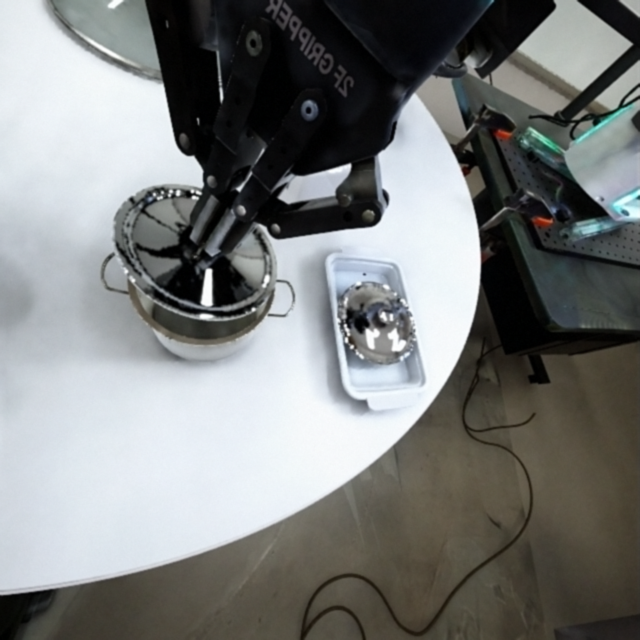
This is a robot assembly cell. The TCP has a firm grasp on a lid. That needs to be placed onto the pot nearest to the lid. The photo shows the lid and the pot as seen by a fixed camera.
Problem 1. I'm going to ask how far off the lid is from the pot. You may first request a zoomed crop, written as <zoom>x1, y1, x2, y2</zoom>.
<zoom>30, 150, 300, 420</zoom>
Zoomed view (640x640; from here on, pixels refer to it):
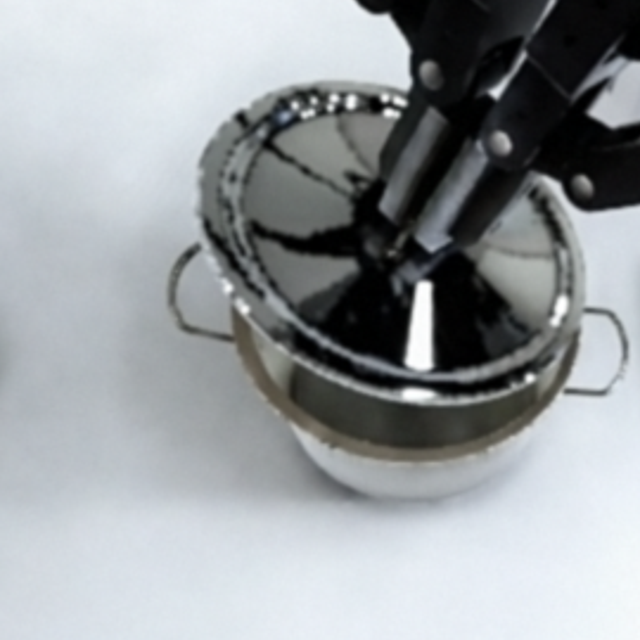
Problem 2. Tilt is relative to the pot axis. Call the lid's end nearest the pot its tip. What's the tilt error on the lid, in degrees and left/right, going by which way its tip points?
14.3° left
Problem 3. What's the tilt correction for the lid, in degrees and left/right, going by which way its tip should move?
14.3° right
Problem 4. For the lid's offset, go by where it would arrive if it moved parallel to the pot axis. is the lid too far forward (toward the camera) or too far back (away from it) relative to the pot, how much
too far back, 9 mm
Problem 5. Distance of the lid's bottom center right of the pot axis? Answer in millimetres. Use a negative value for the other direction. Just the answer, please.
-1
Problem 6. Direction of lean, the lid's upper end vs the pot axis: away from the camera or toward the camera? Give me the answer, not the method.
Away
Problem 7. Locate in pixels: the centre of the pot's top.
(421, 307)
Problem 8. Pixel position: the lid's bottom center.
(418, 237)
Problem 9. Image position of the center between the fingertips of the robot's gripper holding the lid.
(427, 220)
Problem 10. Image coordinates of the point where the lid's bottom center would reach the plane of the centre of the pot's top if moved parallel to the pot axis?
(418, 281)
